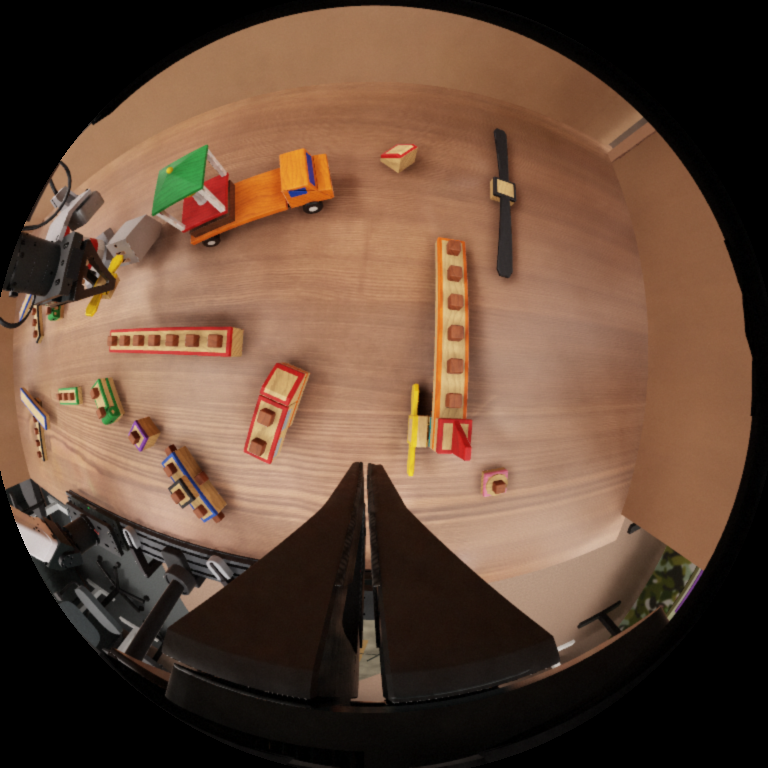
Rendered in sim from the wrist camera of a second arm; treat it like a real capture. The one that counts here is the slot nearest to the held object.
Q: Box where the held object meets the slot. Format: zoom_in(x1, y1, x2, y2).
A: zoom_in(60, 220, 160, 320)
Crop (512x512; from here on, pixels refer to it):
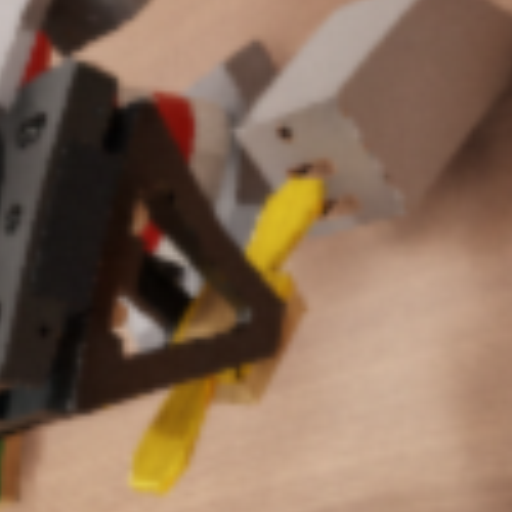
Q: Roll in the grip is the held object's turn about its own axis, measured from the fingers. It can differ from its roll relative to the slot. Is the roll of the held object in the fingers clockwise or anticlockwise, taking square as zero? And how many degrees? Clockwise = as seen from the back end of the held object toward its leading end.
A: Can't tell exactly from this view: somewhere between 30 degrees clockwise and 2 degrees anticlockwise. A closer look or another angle would help.
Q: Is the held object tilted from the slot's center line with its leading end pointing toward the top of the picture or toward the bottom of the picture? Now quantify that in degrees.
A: up, 4 degrees
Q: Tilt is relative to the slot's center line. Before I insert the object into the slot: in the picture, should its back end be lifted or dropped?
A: Lifted
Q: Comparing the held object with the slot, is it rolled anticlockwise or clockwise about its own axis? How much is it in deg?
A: Hard to tell from this view: probably between 46 degrees clockwise and 15 degrees clockwise. I'd look again from closer, or from another side.
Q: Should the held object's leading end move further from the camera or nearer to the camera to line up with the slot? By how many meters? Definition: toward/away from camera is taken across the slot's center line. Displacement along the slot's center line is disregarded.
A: Unclear from this view: somewhere between 0.0080 m nearer and 0.0040 m further. I'd look again from closer, or from another side.
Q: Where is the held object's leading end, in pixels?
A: [309, 182]
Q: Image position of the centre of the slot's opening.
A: [310, 171]
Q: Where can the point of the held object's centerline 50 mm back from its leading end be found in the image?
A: [223, 332]
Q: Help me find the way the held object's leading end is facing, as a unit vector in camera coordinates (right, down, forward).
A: [0.02, -0.94, 0.34]
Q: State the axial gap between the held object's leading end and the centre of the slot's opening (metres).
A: 0.0028 m
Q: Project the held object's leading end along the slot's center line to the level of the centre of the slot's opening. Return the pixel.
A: [315, 174]
